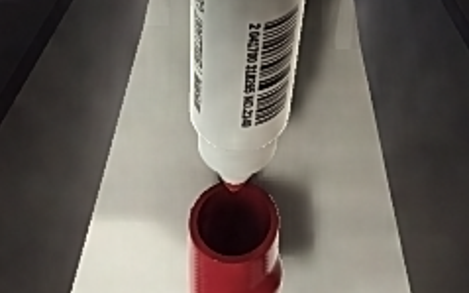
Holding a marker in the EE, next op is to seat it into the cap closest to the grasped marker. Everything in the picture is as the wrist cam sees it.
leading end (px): [234, 187]
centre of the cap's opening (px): [234, 220]
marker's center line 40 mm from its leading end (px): [245, 42]
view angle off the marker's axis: 28°
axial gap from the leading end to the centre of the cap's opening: 6.6 mm
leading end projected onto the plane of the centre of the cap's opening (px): [233, 208]

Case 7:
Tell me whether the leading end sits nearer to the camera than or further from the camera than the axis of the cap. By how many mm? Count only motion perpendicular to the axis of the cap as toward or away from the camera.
further, 2.2 mm

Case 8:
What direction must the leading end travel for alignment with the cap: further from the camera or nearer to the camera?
nearer

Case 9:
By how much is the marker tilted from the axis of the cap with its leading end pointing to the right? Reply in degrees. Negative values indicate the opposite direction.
-1
